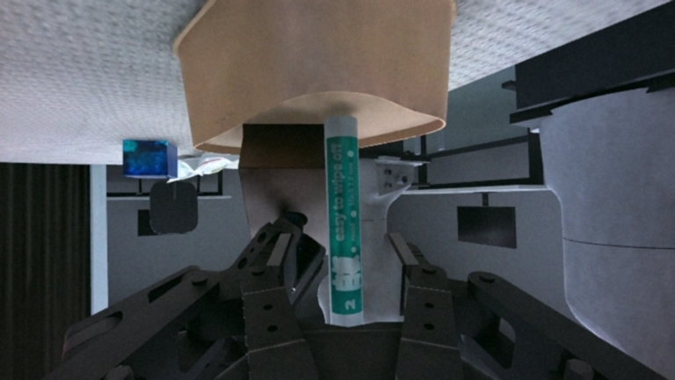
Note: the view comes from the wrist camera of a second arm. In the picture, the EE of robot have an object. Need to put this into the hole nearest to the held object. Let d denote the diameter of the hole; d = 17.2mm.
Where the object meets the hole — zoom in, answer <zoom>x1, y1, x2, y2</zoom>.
<zoom>230, 160, 330, 260</zoom>
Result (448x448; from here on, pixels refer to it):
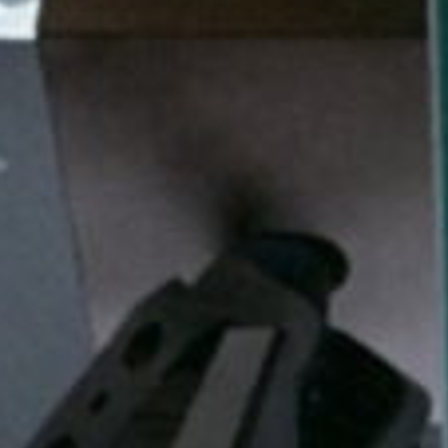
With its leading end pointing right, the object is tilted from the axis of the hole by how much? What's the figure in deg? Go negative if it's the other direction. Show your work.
Leading end at (273,272)
10 mm back along its center line: (265,333)
If it were straight, that would be at (273,333)
The difference has a component of 7.8 px left
At about 7.74 px/mm, that's 7.8 / 7.74 = 1.0 mm
Its rear end leans asin(1.0 / 10) = 6° that way, so its leading end points right
Answer: 6
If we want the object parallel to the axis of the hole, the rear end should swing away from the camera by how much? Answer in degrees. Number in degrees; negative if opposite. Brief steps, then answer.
If it were straight, the object would be seen about 53° from end-on
It's seen about 54° from end-on
Its rear end leans 54 - 53 = 1° away from the camera, so its leading end points towards the camera
Answer: -1
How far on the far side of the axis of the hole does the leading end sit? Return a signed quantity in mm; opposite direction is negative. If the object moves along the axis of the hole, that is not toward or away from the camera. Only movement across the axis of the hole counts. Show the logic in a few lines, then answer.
Leading end at (273,272), hole at (286,269)
Gap along the axis ≈ 1.6 mm
Pushed straight in, it lands at (273,263)
Its miss has a component of 7.0 px towards the camera
Scale that way ≈ 4.43 px/mm
Offset = 7.0 / 4.43 = 1.6 mm
Answer: -1.6
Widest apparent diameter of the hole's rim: 127 px
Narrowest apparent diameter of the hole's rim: 76 px
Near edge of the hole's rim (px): (287,230)
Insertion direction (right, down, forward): [-0.09, -0.73, 0.67]
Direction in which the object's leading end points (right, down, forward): [0.01, -0.74, 0.67]
